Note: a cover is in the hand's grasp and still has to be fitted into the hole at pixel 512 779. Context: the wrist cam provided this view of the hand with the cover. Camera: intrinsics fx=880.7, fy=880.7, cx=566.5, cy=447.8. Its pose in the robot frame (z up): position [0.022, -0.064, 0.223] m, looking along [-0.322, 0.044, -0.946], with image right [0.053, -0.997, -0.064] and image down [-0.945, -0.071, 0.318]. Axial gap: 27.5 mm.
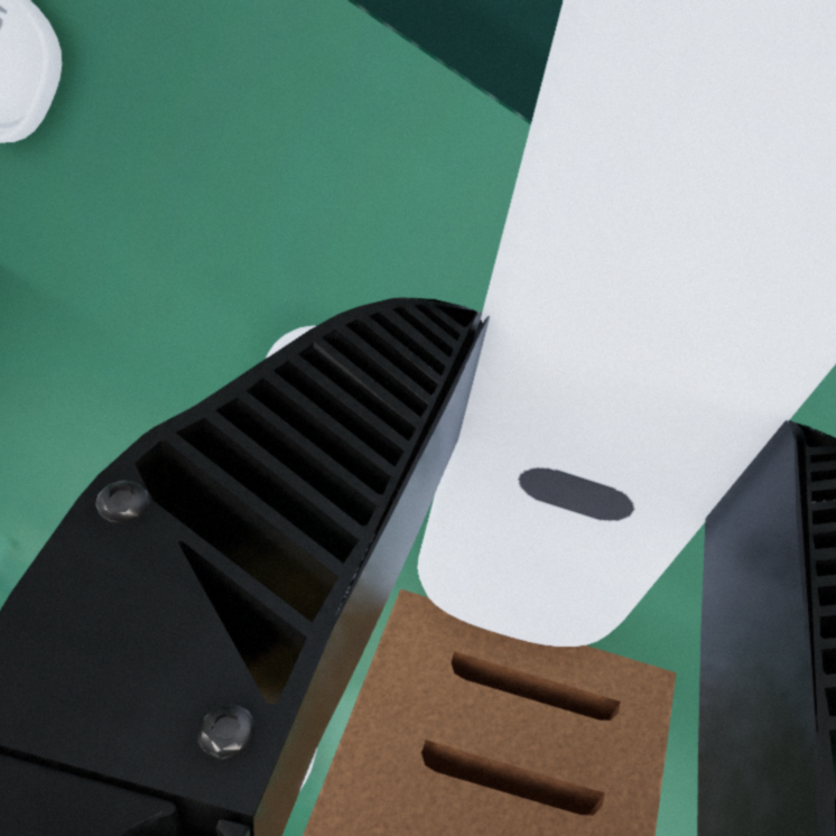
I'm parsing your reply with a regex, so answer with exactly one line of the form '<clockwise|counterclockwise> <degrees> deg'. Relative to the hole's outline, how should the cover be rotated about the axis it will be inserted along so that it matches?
clockwise 2 deg

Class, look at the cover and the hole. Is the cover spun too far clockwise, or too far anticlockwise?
anticlockwise

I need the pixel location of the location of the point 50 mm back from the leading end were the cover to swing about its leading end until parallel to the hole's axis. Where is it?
(557, 470)

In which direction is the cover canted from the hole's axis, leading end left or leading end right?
left

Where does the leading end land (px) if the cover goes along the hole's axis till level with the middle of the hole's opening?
(481, 686)

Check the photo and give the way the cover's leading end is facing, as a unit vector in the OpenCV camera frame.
[-0.25, 0.52, 0.82]

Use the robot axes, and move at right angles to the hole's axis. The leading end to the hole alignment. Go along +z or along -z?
+z

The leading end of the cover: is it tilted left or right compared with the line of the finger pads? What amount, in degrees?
0°

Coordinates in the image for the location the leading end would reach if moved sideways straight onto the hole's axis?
(538, 726)

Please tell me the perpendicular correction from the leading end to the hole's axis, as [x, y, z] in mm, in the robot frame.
[-11.2, -9.1, 15.7]

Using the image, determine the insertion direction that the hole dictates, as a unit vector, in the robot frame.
[-0.85, 0.21, -0.48]

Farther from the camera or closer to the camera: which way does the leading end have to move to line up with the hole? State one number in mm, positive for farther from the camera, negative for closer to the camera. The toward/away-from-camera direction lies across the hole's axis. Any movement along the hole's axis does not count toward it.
-16.3

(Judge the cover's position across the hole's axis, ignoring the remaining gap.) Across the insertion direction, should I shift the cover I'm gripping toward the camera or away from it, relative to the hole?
I should shift it toward the camera.

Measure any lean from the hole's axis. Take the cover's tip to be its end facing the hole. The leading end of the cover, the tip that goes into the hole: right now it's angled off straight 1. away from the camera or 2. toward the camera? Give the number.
1

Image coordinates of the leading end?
(502, 626)
